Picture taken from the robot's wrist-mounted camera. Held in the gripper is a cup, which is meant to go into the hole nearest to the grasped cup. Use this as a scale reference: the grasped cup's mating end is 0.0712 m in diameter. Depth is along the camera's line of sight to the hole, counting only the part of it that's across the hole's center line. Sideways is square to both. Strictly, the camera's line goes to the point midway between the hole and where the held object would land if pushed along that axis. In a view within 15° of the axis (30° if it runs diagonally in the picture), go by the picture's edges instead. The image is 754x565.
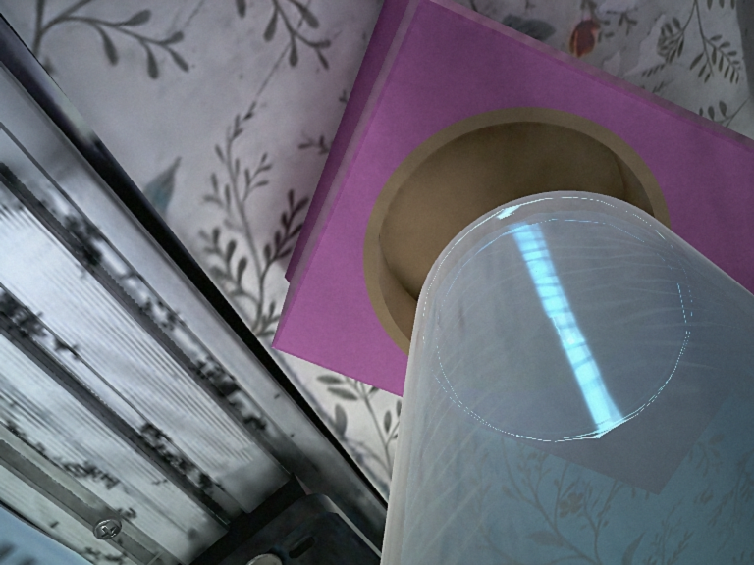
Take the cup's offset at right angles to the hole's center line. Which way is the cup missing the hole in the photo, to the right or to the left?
It's missing it to the right.
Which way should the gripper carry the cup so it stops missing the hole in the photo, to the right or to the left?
It should carry it to the left.
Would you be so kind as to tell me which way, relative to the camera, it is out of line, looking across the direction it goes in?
Away from the camera
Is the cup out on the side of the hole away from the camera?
Yes
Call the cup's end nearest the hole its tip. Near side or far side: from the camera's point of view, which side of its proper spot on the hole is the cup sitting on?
Far side
